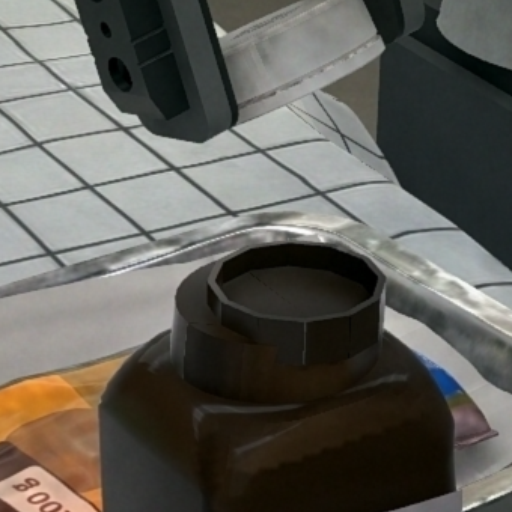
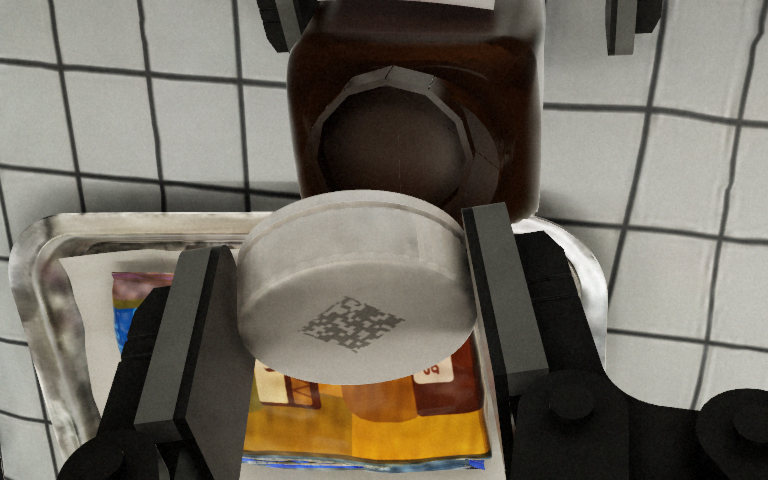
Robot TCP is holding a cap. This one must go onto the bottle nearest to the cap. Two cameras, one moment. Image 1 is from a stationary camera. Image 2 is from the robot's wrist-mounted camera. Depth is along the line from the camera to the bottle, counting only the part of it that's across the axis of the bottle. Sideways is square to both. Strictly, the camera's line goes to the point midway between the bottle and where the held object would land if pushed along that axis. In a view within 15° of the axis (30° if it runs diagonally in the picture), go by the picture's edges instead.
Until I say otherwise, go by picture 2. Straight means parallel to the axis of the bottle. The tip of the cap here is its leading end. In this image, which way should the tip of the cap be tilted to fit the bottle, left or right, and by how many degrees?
Right, 22 degrees
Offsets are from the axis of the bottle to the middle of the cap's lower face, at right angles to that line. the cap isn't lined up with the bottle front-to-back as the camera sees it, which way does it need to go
forward, toward the camera
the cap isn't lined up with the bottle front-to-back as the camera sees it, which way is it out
back, away from the camera
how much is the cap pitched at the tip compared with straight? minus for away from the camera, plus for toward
+20°
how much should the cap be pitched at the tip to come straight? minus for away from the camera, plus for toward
-20°
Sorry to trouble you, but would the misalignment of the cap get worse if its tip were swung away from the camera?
No
